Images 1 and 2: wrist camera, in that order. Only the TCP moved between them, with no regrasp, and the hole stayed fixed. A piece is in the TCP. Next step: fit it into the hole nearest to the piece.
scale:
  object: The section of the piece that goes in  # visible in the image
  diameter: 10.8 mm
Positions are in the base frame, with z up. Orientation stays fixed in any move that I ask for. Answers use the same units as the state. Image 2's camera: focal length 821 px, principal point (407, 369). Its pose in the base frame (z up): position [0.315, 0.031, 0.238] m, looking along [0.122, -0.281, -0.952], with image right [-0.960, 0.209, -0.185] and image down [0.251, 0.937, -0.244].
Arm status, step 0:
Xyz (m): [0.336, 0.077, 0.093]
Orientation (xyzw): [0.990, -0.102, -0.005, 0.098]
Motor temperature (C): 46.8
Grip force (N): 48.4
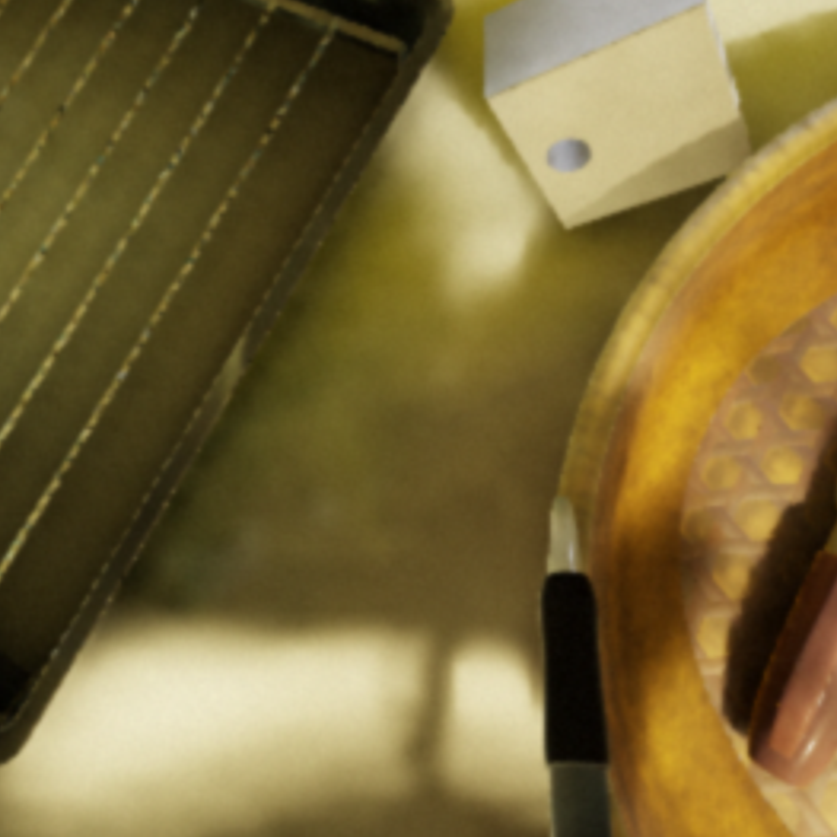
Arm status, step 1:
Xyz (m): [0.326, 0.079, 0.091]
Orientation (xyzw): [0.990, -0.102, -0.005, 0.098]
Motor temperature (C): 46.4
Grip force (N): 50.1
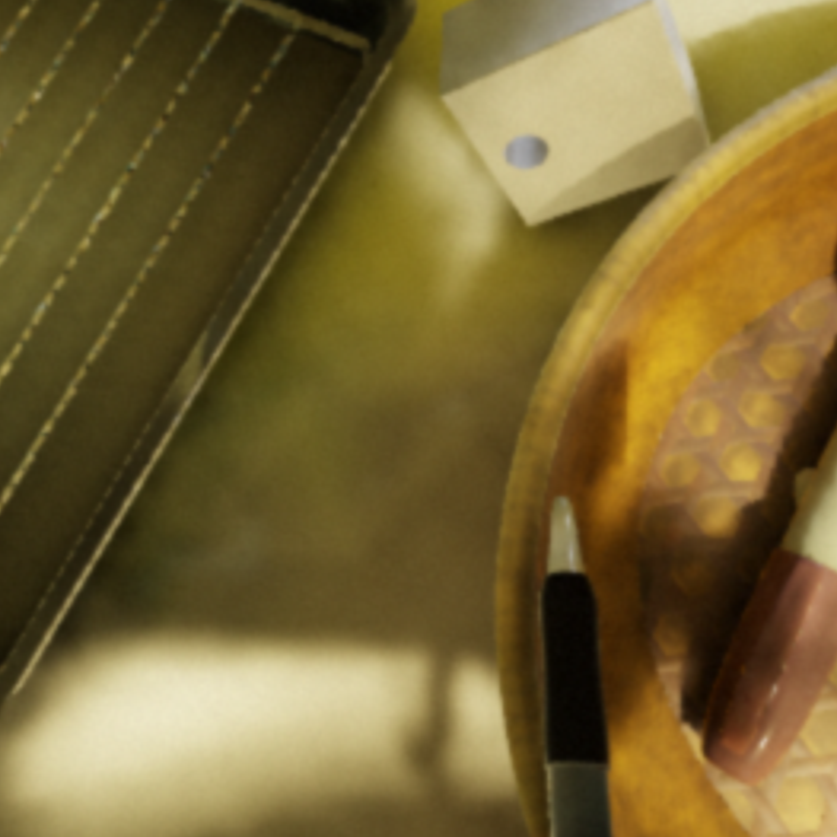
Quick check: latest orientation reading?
[0.990, -0.102, -0.005, 0.098]
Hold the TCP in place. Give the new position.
[0.326, 0.079, 0.091]
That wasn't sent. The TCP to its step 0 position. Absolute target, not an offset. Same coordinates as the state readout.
[0.336, 0.077, 0.093]
